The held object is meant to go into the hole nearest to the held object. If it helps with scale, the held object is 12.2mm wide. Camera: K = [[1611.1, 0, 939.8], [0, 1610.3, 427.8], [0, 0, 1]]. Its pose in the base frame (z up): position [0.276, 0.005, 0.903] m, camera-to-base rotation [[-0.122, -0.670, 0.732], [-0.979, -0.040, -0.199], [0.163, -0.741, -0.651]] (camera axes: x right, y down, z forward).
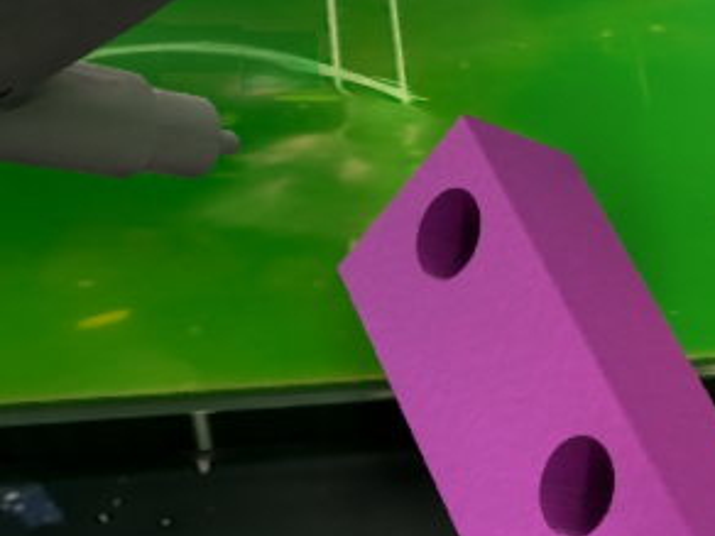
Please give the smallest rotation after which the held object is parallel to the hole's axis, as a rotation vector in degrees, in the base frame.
[1, 7, -8]
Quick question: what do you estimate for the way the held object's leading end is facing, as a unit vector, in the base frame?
[0.59, -0.64, -0.49]
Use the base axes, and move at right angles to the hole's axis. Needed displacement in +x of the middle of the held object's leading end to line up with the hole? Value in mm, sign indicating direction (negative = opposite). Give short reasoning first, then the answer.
Move down in the image ≈ 2.7 mm, along [-0.58, 0.25, -0.77]
Move away from the camera ≈ -1.9 mm, along [0.69, 0.66, -0.30]
x: 2.7 × -0.58 + -1.9 × 0.69 = -2.9 mm
Final answer: -2.9
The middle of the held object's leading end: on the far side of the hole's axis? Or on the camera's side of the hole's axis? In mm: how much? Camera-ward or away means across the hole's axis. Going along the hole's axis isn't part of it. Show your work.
Leading end at (238, 144), hole at (448, 234)
Gap along the axis ≈ 32.0 mm
Pushed straight in, it lands at (445, 212)
Its miss has a component of 8.6 px away from the camera
Scale that way ≈ 4.61 px/mm
Offset = 8.6 / 4.61 = 1.9 mm
Final answer: 1.9 mm to the far side
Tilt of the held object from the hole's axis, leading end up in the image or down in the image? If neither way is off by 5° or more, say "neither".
Up
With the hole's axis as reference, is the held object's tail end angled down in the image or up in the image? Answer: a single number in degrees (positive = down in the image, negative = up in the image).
7
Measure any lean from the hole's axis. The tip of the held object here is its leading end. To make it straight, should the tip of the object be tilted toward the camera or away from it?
The tip should be tilted 7° toward the camera.
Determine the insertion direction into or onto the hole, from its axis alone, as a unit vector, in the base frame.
[0.44, -0.70, -0.56]
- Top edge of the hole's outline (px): (462, 188)
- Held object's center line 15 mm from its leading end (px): (126, 125)
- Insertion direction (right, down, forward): [0.54, 0.15, 0.83]
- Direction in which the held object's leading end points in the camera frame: [0.47, -0.01, 0.88]
